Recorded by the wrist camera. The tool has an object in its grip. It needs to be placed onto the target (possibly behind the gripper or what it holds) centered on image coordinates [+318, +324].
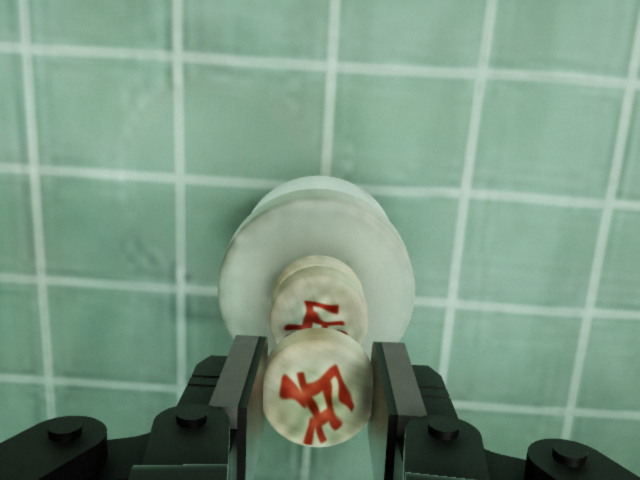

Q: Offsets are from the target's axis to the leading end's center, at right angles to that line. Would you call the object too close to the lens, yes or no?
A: No
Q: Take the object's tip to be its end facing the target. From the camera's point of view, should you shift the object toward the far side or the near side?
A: The near side
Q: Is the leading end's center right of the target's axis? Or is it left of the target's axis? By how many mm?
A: 0.4 mm right
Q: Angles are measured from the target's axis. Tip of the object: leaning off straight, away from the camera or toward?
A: Away
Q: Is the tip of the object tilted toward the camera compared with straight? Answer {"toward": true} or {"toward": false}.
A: {"toward": false}
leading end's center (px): (318, 377)
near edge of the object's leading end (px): (320, 325)
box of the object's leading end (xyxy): [263, 325, 373, 427]
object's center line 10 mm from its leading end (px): (317, 397)
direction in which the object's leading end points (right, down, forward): [0.01, -0.24, 0.97]
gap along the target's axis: 19.1 mm
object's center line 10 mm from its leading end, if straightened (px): (317, 399)
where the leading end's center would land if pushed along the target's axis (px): (319, 340)
